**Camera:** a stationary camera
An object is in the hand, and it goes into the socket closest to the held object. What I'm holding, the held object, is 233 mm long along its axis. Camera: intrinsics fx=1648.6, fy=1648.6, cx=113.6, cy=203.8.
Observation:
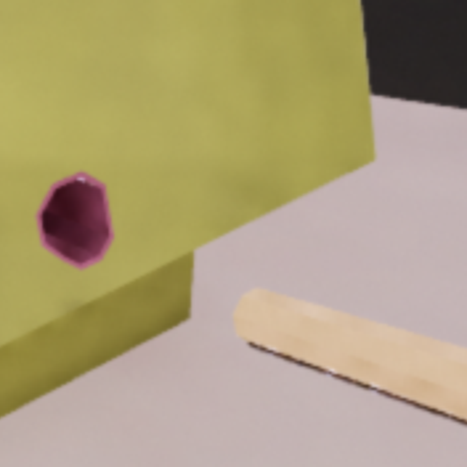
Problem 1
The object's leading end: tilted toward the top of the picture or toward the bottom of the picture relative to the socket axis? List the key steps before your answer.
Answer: Leading end at [253, 320]
10 mm back along its center line: [338, 348]
If it were straight, that would be at [340, 357]
The difference has a component of 7.2 px toward the top of the picture
At about 12.94 px/mm, that's 7.2 / 12.94 = 0.6 mm
Its tail end leans asin(0.6 / 10) = 3° that way, so its leading end points toward the bottom of the picture
Answer: Down

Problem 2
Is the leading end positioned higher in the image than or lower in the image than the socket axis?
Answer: Lower

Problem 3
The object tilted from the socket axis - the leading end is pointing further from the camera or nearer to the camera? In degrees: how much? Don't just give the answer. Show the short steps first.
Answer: If it were straight, the object would be seen about 46° from end-on
It's seen about 43° from end-on
Its tail end leans 46 - 43 = 3° nearer to the camera, so its leading end points further from the camera
Answer: Further, 3°

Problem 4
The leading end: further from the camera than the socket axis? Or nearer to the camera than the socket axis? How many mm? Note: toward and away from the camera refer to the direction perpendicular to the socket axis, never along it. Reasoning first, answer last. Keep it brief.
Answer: Leading end at [253, 320], socket at [75, 223]
Gap along the axis ≈ 20.4 mm
Pushed straight in, it lands at [104, 257]
Its miss has a component of 39.5 px further from the camera
Scale that way ≈ 8.44 px/mm
Offset = 39.5 / 8.44 = 4.7 mm
Answer: Further, 4.7 mm
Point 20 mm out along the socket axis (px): [222, 283]
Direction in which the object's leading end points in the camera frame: [-0.59, -0.16, 0.79]
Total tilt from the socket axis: 5°
